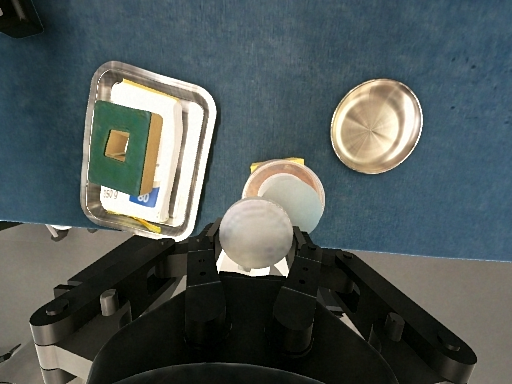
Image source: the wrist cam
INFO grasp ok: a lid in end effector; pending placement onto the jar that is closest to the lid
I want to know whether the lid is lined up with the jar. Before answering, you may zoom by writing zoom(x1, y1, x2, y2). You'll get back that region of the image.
zoom(130, 120, 350, 340)
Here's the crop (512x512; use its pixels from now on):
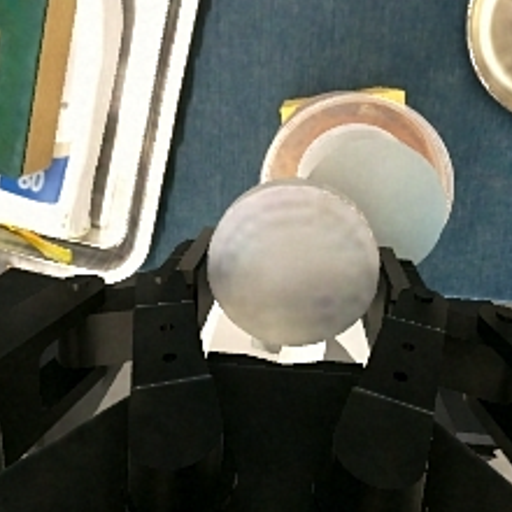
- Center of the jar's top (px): [372, 212]
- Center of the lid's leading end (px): [294, 256]
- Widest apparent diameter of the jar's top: 150 px
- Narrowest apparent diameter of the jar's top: 140 px
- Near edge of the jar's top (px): [355, 140]
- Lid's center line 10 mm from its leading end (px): [293, 269]
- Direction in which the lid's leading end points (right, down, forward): [0.03, -0.20, 0.98]
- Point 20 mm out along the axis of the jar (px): [384, 234]
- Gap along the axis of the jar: 4 mm
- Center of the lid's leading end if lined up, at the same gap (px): [374, 216]
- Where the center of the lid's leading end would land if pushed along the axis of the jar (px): [294, 250]
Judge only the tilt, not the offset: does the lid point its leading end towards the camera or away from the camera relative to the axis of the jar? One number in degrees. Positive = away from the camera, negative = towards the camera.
1.0
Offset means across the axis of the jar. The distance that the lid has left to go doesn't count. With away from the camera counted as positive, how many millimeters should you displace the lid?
-7 mm
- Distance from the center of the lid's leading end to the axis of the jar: 29 mm
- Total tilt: 1.7°
